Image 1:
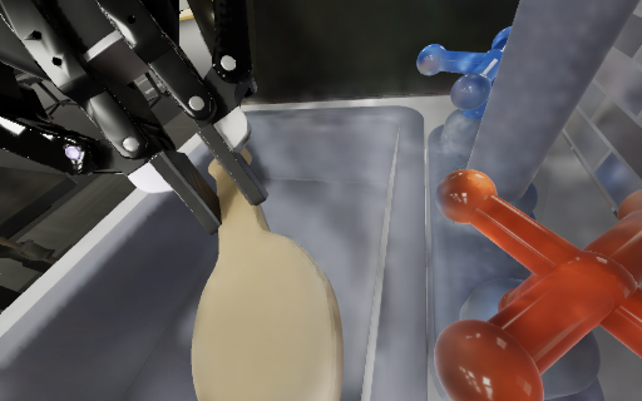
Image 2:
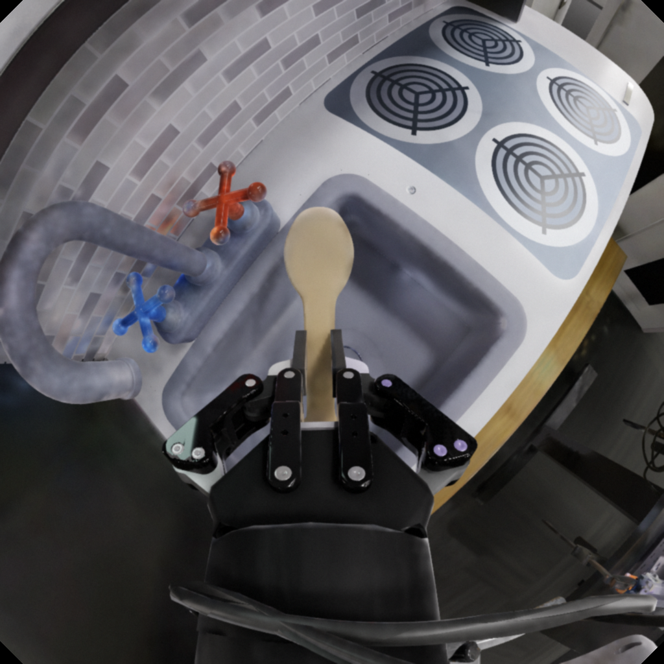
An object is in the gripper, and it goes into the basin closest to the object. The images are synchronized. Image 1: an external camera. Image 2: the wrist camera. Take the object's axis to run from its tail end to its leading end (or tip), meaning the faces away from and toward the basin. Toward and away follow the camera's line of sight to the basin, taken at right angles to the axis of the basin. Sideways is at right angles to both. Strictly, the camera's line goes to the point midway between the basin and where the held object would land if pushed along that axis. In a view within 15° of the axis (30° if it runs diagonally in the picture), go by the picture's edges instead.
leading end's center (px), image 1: (244, 228)
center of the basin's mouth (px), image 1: (253, 214)
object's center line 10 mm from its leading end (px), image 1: (230, 214)
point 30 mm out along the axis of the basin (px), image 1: (230, 176)
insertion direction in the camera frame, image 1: [0.17, 0.68, 0.71]
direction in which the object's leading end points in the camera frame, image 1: [0.41, 0.67, 0.62]
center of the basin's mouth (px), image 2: (323, 370)
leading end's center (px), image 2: (323, 333)
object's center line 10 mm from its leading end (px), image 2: (323, 335)
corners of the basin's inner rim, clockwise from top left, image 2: (345, 183), (514, 322), (305, 536), (169, 401)
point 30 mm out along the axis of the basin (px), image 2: (313, 374)
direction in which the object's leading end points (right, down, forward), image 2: [-0.02, -0.12, 0.99]
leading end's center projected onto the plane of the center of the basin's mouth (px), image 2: (328, 333)
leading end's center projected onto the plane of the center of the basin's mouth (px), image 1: (258, 249)

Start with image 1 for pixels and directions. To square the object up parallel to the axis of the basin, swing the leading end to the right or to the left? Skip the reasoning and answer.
left

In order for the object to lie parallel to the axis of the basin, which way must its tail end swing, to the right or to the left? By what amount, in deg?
10° right

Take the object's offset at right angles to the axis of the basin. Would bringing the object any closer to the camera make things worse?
Yes

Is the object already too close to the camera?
Yes

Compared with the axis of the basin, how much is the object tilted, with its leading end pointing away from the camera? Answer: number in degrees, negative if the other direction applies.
-11
